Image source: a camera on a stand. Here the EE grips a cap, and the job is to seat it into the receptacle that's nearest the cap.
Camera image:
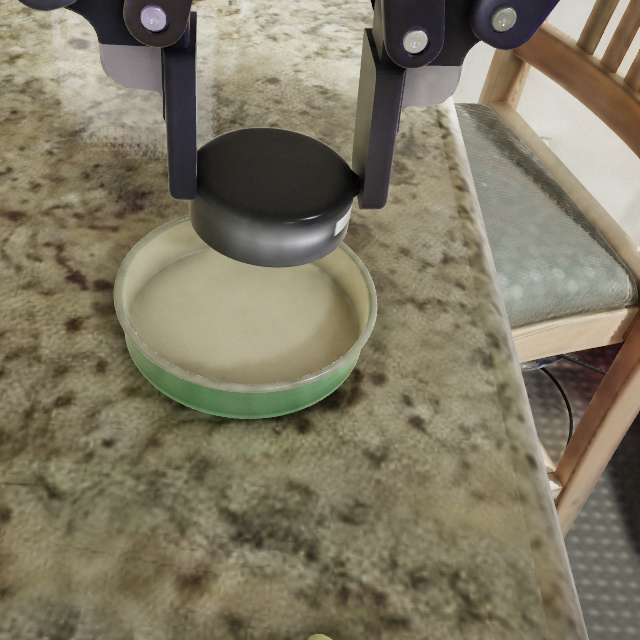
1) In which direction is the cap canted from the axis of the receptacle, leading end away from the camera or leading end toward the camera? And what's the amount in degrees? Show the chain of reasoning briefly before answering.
Leading end at [269, 216]
10 mm back along its center line: [272, 183]
If it were straight, that would be at [272, 183]
The difference has a component of 0.2 px away from the camera
At about 2.41 px/mm, that's 0.2 / 2.41 = 0.1 mm
Its upper end leans asin(0.1 / 10) = 1° that way, so its leading end points toward the camera
Final answer: Toward, 1°

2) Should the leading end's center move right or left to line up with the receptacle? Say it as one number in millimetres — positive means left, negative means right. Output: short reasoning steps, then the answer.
Leading end at [269, 216], receptacle at [248, 286]
Gap along the axis ≈ 29.0 mm
Pushed straight in, it lands at [261, 297]
Its miss has a component of 13.6 px right
Scale that way ≈ 3.55 px/mm
Offset = 13.6 / 3.55 = 3.8 mm
Final answer: 3.8

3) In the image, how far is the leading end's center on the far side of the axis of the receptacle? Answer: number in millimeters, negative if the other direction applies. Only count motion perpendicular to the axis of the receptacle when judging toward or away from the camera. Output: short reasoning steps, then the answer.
Leading end at [269, 216], receptacle at [248, 286]
Gap along the axis ≈ 29.0 mm
Pushed straight in, it lands at [261, 297]
Its miss has a component of 9.6 px toward the camera
Scale that way ≈ 2.45 px/mm
Offset = 9.6 / 2.45 = 3.9 mm
Final answer: -3.9

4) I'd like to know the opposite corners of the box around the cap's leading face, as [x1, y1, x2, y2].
[188, 170, 347, 269]

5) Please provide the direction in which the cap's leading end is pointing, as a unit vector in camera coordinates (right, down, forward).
[-0.13, 0.70, 0.70]

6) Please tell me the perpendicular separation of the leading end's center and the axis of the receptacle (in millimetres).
5.5 mm
